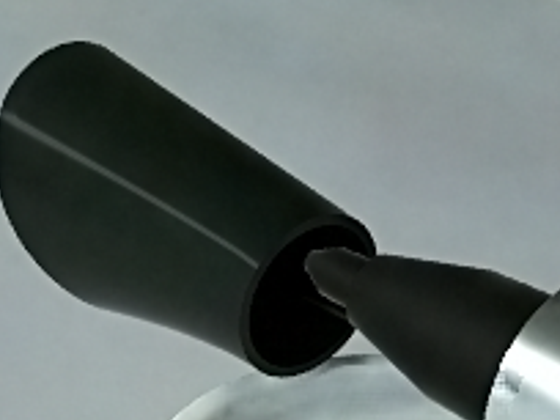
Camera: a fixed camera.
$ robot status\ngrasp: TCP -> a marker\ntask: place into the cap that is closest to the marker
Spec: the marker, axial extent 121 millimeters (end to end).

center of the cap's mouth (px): (310, 297)
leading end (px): (308, 258)
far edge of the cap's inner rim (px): (352, 323)
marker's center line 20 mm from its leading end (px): (510, 359)
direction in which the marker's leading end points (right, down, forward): [-0.72, -0.40, 0.57]
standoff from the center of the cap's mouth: 7.0 mm
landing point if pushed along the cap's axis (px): (253, 223)
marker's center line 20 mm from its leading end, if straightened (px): (489, 374)
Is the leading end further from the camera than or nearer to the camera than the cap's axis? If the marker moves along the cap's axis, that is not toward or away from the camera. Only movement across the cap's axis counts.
nearer
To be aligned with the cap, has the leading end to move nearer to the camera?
no
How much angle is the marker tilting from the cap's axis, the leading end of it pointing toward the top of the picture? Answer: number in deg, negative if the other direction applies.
-5
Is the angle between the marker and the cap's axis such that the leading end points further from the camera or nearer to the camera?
nearer
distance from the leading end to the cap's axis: 11.3 mm
